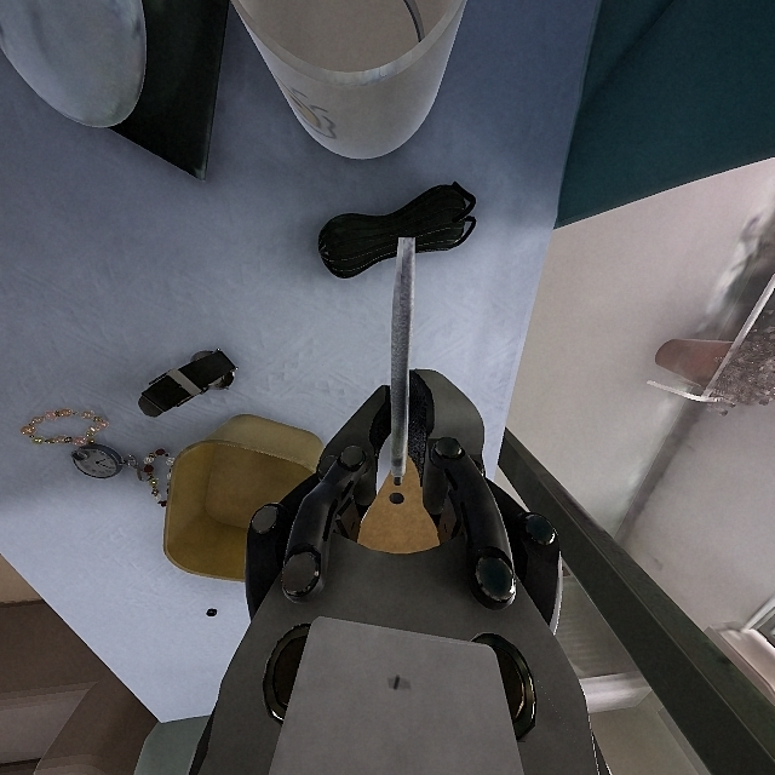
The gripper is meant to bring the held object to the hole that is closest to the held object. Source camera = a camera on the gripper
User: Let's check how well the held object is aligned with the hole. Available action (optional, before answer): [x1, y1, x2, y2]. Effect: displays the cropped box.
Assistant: [300, 420, 430, 550]
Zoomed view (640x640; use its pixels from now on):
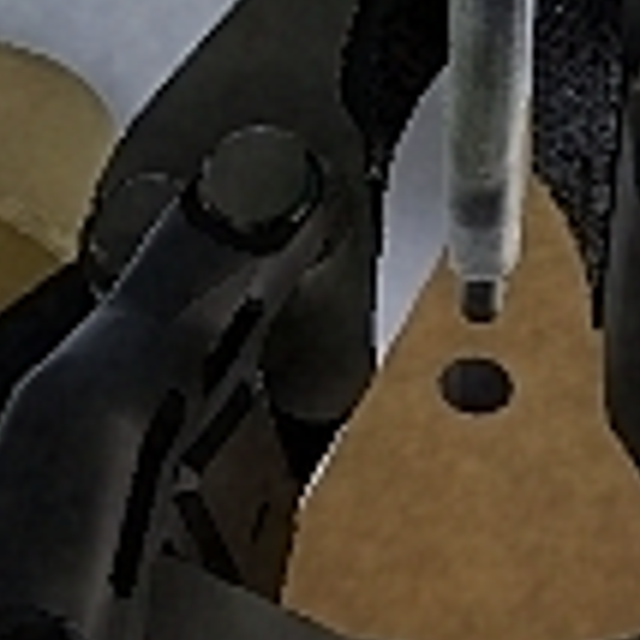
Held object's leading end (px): (480, 305)
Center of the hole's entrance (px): (476, 385)
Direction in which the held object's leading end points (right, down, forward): [0.00, 0.85, 0.52]
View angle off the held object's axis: 38°
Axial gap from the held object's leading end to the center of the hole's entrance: 18.6 mm
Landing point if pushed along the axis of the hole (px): (473, 406)
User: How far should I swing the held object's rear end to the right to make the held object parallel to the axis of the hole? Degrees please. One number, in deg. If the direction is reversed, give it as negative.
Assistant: 1
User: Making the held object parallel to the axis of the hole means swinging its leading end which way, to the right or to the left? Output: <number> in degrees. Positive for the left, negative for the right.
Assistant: 1
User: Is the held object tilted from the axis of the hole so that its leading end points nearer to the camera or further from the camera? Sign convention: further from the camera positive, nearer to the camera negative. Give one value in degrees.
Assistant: 9
